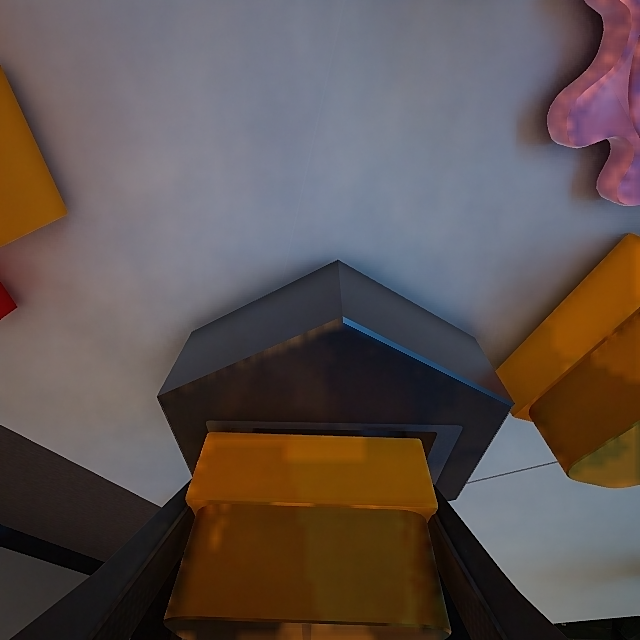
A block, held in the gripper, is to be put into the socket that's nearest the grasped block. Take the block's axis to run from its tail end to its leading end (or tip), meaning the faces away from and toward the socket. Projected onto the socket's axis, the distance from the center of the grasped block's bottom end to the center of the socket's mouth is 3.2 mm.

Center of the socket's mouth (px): (331, 458)
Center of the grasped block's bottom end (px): (313, 462)
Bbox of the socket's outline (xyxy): [229, 427, 438, 483]
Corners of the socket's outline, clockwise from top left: (229, 427), (438, 431), (416, 483), (243, 480)
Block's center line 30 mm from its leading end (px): (308, 581)
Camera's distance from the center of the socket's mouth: 11.4 cm
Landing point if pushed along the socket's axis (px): (314, 452)

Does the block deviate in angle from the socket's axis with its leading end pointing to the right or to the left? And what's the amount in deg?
Right, 1°

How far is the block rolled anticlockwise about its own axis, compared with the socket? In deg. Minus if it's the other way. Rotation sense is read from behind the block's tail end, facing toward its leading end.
0

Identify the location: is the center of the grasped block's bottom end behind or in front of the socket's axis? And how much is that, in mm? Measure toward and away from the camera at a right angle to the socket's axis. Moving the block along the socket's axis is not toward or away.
In front, 3 mm

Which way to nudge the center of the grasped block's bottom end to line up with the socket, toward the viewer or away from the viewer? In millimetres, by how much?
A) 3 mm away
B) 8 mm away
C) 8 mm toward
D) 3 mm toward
A

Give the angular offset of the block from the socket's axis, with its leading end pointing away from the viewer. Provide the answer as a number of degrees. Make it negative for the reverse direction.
0

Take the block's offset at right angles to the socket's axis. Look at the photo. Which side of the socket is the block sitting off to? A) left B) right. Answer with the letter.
A

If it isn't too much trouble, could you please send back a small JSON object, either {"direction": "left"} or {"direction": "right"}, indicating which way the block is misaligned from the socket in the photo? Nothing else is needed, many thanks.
{"direction": "left"}
